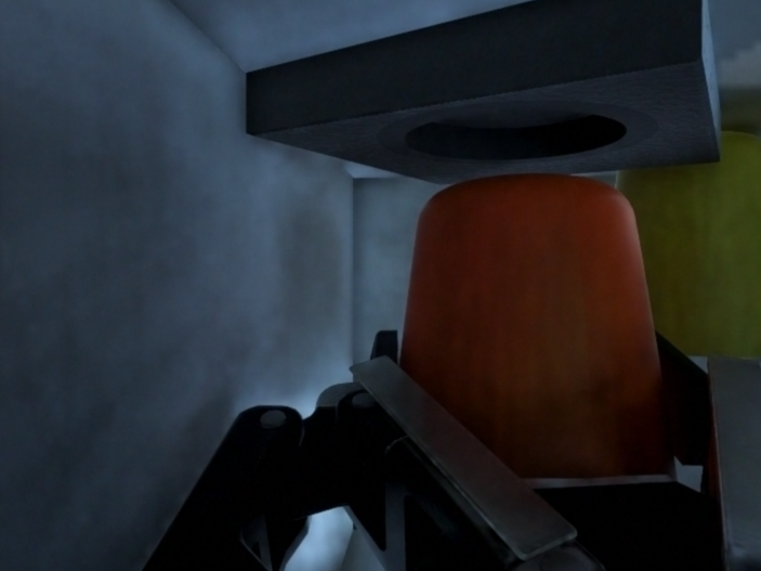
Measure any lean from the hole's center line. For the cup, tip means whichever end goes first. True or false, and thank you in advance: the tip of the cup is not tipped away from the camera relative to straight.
False

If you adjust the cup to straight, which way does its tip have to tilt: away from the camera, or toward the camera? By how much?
Toward the camera, 5.1 degrees

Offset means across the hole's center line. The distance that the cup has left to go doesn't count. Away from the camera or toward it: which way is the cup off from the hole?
away

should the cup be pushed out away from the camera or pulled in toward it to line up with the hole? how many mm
pulled in toward the camera, 3.5 mm

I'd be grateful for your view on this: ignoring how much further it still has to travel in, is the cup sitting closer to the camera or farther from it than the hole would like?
farther

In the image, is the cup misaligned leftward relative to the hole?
No

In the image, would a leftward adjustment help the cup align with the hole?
Yes
